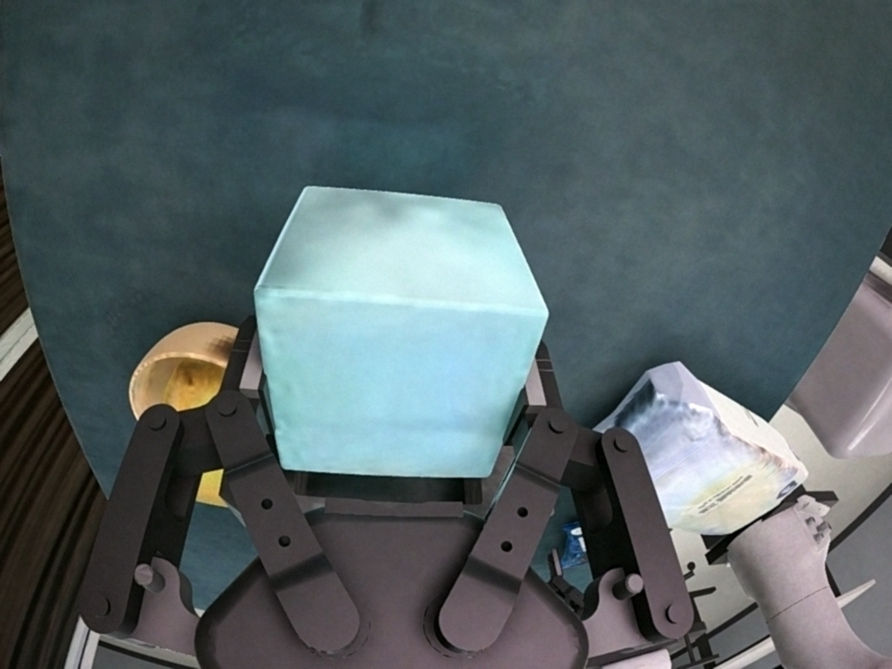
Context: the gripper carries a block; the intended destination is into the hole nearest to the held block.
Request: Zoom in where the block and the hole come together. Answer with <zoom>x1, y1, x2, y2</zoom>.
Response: <zoom>170, 190, 590, 610</zoom>
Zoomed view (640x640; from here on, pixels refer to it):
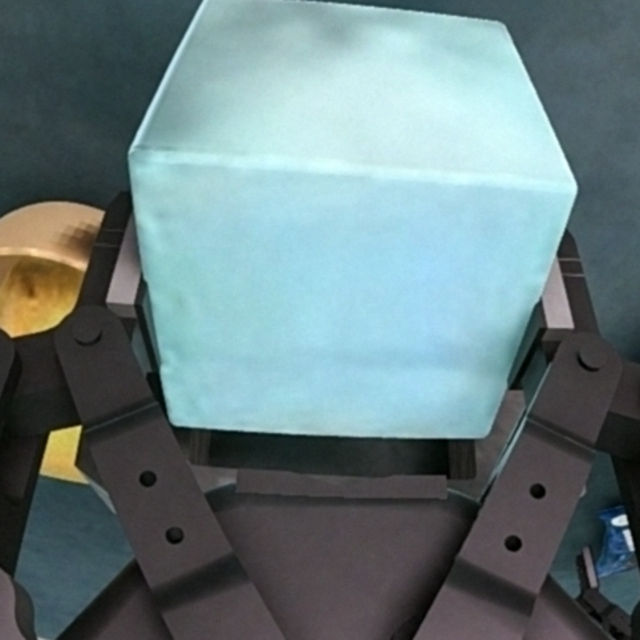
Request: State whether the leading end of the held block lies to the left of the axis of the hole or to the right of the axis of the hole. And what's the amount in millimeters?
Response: 2.5 mm left
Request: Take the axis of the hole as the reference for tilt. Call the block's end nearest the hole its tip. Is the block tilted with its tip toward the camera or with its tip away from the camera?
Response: It's tilted 12° with its tip toward the camera.
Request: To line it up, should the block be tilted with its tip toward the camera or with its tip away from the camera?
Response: Tilt it 12° with its tip away from the camera.
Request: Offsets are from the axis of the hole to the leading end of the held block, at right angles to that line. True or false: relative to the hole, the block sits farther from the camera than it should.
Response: True
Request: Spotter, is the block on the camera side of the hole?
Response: No
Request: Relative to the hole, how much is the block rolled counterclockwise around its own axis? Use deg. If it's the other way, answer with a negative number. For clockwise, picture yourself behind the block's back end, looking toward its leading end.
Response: 1
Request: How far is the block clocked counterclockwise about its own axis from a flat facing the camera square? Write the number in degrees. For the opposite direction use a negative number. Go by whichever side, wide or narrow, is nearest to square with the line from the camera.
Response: 3
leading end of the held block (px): (330,326)
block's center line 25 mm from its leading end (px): (337,251)
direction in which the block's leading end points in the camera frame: [-0.15, 0.78, 0.61]
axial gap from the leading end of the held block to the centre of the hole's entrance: 13.8 mm
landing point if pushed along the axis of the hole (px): (328,352)
